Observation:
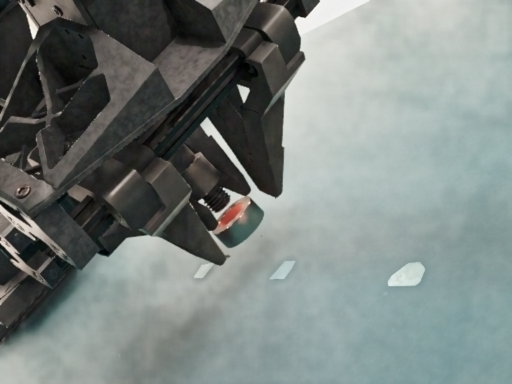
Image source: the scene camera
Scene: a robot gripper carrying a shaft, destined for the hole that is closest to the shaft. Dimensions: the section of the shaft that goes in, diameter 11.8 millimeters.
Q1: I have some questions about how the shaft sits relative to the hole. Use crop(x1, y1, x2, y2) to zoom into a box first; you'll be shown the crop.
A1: crop(140, 130, 270, 260)
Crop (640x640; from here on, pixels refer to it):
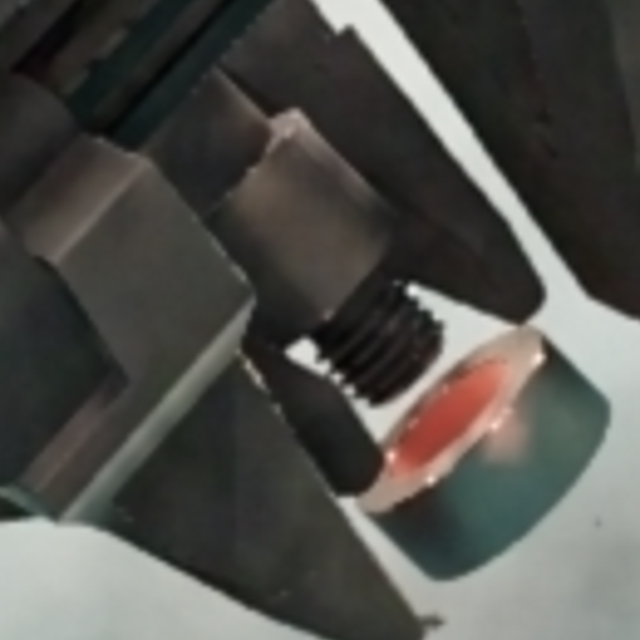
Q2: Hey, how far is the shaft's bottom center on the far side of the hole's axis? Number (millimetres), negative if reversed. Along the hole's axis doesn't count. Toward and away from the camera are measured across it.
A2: 4.7
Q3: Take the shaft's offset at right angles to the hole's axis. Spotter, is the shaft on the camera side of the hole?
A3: No
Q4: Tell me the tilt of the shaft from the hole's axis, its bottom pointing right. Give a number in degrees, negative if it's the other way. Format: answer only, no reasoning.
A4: 0
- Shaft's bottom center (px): (413, 372)
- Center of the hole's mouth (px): (447, 417)
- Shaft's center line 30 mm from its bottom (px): (199, 156)
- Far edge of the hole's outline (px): (431, 401)
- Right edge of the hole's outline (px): (503, 361)
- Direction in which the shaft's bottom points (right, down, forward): [0.68, 0.69, 0.25]
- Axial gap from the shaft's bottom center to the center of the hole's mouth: 4.3 mm
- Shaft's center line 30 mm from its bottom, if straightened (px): (200, 158)
